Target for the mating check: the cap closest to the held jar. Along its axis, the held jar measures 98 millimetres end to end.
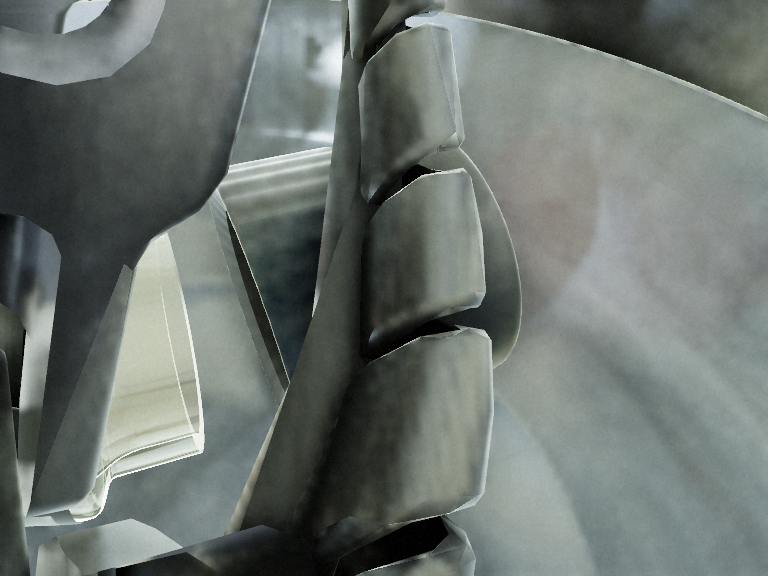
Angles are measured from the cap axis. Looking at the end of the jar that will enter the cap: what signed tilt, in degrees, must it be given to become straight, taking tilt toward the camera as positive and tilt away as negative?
8°
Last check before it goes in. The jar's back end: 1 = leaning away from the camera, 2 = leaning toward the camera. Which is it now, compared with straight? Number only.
2
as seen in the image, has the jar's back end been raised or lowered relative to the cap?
it's been raised.
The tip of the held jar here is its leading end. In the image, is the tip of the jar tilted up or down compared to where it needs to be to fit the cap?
down
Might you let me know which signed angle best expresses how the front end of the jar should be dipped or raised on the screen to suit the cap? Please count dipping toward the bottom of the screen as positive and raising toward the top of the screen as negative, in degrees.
-8°
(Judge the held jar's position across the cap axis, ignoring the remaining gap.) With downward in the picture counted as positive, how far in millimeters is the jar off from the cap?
-2 mm
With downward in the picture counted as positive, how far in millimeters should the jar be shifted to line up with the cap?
+2 mm
